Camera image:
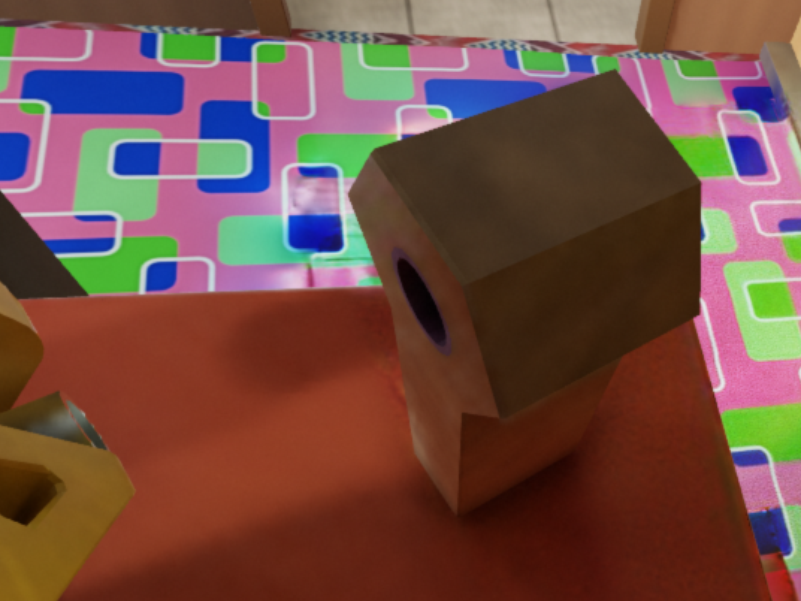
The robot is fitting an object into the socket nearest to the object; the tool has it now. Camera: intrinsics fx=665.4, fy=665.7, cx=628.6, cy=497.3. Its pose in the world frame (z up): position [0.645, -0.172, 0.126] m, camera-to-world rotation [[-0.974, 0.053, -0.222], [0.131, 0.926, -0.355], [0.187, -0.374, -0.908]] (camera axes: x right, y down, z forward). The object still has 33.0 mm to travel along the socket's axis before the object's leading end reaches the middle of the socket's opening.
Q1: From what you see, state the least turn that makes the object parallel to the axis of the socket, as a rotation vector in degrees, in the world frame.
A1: [-1, 2, -1]
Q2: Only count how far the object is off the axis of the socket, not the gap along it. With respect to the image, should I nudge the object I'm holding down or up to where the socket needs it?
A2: down
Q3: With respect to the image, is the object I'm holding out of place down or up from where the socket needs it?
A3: up
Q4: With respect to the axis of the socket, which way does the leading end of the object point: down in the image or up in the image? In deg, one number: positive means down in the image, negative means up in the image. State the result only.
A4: 1
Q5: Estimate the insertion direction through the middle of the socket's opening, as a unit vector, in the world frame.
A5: [-0.87, -0.49, 0.00]
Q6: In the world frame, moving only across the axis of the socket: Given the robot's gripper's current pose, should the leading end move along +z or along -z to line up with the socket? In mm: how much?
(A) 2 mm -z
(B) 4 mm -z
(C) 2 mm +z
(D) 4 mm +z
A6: C
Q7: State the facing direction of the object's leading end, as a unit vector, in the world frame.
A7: [-0.87, -0.50, -0.04]
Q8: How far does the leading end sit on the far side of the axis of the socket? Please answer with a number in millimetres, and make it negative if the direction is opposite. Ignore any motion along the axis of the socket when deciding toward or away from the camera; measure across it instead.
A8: 3
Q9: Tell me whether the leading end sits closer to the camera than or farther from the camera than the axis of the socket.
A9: farther
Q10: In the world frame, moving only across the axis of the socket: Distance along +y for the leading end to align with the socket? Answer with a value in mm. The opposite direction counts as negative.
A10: 3
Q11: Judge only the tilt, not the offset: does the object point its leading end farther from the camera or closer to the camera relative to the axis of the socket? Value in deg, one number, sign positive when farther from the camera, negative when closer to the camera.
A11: 2
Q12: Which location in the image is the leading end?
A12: (88, 429)
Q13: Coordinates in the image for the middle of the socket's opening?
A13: (421, 303)
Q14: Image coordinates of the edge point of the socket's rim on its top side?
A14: (398, 257)
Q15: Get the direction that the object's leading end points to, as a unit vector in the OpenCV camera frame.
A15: [0.77, -0.49, 0.40]
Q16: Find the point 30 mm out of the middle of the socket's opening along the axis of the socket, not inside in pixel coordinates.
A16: (128, 430)
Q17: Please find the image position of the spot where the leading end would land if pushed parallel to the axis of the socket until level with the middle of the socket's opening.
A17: (409, 293)
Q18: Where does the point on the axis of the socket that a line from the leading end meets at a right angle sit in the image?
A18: (93, 446)
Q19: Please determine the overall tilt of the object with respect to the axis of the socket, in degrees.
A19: 2°
